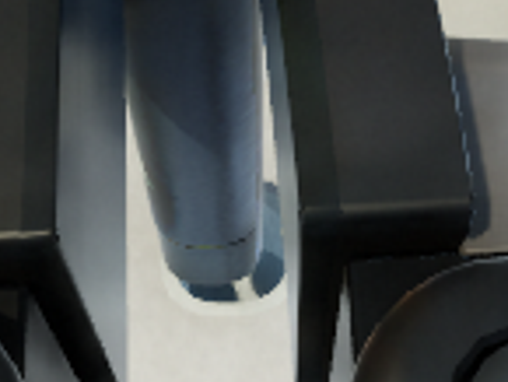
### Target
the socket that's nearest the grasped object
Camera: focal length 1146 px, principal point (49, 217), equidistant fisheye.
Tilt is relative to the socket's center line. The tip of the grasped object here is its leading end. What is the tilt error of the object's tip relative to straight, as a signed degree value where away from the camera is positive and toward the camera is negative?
+3°
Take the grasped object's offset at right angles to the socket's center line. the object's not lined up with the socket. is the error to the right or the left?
to the left
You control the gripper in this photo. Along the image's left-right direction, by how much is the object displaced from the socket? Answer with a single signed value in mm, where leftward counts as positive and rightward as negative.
+1.8 mm
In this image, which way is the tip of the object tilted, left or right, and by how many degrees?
Left, 3 degrees
